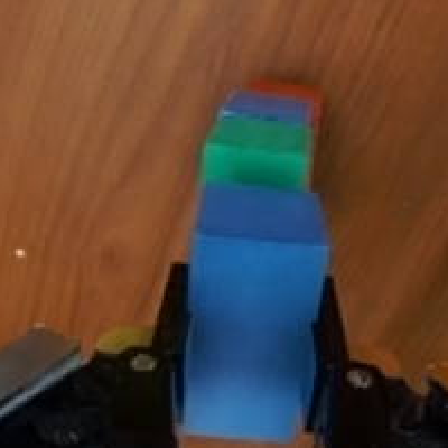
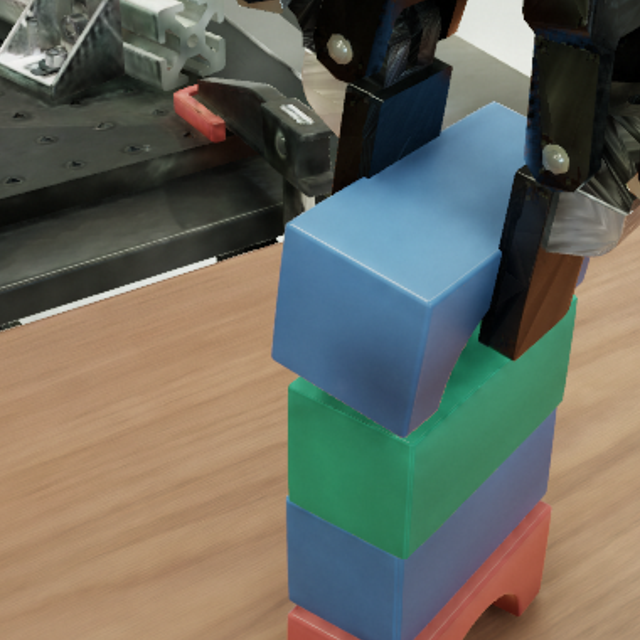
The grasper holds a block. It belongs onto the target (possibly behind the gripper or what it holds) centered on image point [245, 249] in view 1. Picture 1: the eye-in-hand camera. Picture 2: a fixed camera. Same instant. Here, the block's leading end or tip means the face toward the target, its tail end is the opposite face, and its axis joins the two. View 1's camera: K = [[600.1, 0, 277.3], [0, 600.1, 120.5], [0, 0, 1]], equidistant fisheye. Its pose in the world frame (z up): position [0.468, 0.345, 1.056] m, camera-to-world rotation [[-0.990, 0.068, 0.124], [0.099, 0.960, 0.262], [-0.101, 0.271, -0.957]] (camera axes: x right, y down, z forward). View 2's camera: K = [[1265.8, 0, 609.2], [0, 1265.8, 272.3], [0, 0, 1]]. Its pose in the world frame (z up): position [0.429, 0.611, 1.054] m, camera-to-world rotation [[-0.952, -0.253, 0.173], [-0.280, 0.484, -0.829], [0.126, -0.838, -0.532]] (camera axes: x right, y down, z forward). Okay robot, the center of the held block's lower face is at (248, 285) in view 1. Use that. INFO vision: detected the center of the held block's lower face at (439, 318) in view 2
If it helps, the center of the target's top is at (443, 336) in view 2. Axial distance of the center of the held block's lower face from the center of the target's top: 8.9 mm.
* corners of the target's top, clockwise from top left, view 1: (201, 141), (310, 155), (284, 341), (191, 326)
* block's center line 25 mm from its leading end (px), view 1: (246, 343)
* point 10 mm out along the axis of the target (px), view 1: (240, 266)
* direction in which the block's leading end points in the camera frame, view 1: [-0.02, -0.30, 0.95]
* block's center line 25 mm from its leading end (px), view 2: (460, 209)
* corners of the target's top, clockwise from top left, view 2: (282, 384), (467, 248), (582, 295), (414, 447)
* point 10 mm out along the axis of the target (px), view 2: (446, 293)
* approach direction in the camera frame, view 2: [-0.13, 0.84, 0.53]
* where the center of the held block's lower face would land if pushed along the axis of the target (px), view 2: (436, 356)
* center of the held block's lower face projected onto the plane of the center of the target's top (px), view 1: (253, 269)
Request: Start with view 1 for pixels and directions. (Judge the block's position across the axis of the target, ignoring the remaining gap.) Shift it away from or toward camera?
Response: Toward
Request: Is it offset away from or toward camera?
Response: Away
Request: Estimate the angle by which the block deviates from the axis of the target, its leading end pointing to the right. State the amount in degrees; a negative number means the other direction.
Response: -7
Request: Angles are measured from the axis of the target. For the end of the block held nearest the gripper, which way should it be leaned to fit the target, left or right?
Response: left
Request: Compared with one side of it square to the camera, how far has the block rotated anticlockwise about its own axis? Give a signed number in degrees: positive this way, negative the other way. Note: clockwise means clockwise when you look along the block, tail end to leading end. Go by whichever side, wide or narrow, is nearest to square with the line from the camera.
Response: -4
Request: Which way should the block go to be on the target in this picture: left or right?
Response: left
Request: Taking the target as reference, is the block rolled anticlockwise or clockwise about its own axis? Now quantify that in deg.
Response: clockwise, 1°
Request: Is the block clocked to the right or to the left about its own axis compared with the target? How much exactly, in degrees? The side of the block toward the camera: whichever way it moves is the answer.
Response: right, 1°
